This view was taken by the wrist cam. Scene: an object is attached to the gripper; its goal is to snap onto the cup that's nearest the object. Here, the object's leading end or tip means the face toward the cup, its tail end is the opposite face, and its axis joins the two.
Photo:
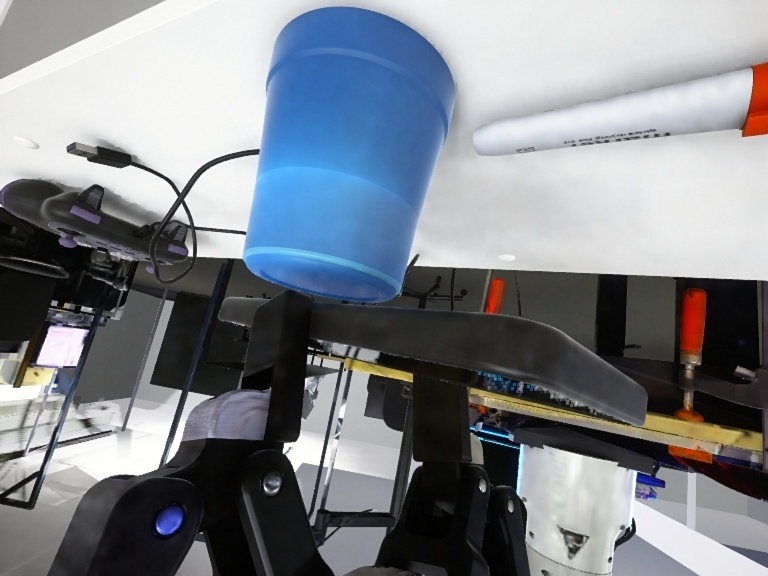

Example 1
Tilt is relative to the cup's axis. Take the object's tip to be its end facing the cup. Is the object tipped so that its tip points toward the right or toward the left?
Its tip points toward the right.
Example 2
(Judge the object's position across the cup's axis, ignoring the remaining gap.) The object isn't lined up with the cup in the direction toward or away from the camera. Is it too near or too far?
Too near
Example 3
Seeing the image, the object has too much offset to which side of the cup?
The right
